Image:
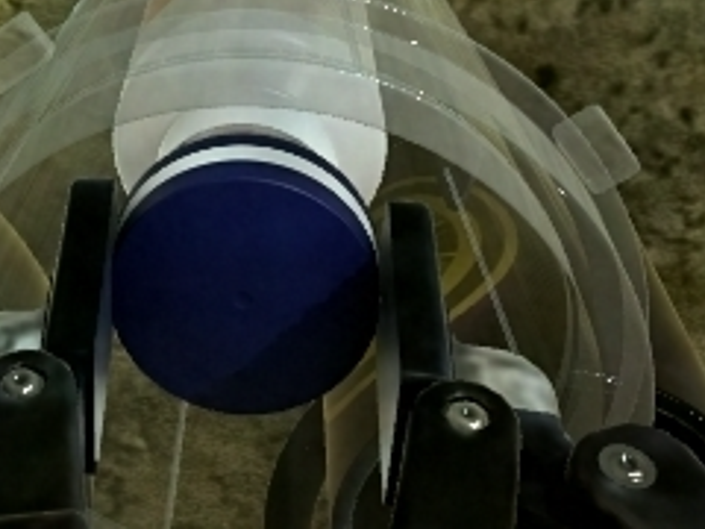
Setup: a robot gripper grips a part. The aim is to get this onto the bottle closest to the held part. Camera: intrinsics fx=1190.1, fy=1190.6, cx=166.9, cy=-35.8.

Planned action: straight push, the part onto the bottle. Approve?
Not yet. Swing the part's back end 3° away from the camera, pivoting on its leading end. Shift the part 2.2 mm away from the camera. Then guide it straight on.
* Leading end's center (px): (244,252)
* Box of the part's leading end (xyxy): [115, 132, 377, 365]
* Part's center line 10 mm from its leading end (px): (243,288)
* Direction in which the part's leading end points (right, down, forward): [0.08, -0.29, 0.95]
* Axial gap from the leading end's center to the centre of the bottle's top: 16.1 mm
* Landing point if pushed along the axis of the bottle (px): (248,196)
